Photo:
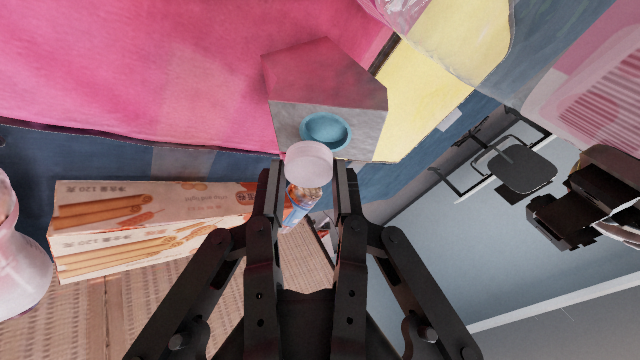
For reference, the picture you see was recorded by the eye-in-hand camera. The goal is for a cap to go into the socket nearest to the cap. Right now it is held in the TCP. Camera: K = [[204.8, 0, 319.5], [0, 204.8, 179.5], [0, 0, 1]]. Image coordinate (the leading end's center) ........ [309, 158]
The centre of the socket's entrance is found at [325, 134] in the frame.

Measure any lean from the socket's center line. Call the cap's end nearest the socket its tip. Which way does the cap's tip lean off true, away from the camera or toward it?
Away
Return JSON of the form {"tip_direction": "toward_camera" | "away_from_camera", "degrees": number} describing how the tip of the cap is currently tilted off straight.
{"tip_direction": "away_from_camera", "degrees": 4}
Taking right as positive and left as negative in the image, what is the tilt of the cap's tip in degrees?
-7°
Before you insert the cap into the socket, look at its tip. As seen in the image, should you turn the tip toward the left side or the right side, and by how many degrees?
The right side, 7 degrees
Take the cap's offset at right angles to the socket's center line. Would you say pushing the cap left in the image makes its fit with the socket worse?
Yes
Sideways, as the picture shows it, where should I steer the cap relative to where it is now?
Further right
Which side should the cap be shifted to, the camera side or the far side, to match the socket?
The camera side, 3 mm.
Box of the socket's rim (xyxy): [302, 115, 347, 149]
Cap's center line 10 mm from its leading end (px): [308, 169]
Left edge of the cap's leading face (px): [285, 155]
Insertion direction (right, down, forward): [0.14, -0.82, 0.56]
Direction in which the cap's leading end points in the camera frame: [0.01, -0.80, 0.60]
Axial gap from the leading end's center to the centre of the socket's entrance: 23 mm
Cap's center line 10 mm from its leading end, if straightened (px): [306, 169]
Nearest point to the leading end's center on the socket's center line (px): [320, 157]
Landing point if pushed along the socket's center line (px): [314, 134]
